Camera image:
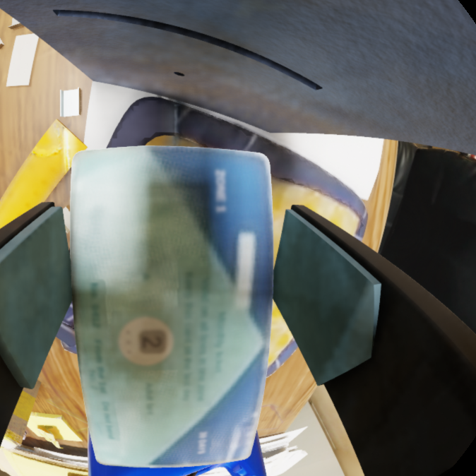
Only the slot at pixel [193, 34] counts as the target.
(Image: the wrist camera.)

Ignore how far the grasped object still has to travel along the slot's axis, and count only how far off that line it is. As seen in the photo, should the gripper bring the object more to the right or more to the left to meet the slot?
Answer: It should bring it more to the left.

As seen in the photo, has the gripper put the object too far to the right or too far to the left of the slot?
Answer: It has put it too far to the right.

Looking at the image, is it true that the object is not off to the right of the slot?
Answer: No

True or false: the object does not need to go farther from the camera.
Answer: True

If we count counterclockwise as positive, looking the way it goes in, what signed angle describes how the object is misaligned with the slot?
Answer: 3°

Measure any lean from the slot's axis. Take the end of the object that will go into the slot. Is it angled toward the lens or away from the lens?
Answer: Away from the lens

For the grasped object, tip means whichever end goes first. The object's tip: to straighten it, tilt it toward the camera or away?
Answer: Toward, by 22°.

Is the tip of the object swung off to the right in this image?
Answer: No.
